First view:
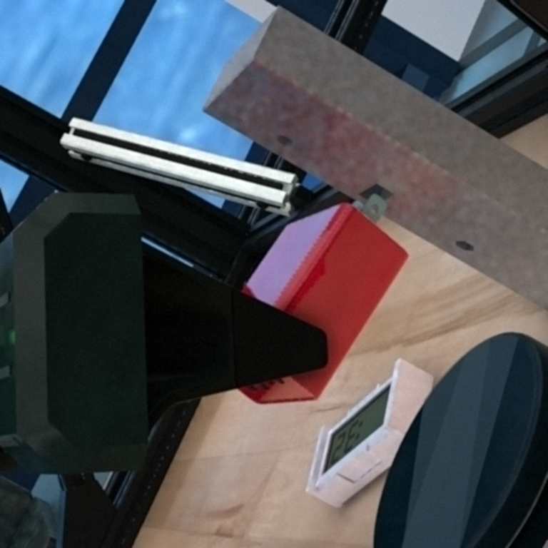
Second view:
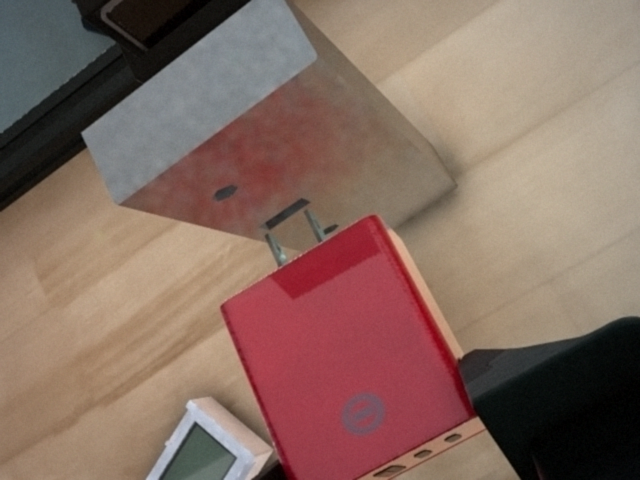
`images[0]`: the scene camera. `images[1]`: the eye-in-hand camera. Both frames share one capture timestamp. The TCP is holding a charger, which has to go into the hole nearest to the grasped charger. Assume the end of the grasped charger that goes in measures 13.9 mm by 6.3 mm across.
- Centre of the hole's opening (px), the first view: [376, 194]
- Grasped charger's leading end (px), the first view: [371, 202]
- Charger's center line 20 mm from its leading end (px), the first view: [339, 249]
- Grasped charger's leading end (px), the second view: [289, 224]
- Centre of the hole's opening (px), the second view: [285, 214]
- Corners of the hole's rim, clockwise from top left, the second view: [258, 227], [301, 197], [311, 201], [269, 230]
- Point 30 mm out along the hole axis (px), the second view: [336, 308]
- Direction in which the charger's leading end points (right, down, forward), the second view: [-0.40, -0.81, 0.43]
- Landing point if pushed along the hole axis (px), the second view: [284, 214]
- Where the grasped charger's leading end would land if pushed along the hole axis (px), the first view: [375, 193]
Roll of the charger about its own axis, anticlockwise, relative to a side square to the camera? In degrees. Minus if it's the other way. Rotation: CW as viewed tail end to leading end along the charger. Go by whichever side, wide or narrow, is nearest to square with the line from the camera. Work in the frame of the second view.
+14
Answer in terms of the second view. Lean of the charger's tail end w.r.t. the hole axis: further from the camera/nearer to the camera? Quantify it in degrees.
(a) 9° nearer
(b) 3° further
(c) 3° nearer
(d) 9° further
a
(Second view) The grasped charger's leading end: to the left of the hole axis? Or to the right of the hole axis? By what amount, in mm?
0.2 mm left
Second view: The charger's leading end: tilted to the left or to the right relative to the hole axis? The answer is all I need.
Right
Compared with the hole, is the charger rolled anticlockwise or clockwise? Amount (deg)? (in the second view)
4° clockwise
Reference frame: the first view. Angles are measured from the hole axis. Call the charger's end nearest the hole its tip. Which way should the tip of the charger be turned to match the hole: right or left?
Left
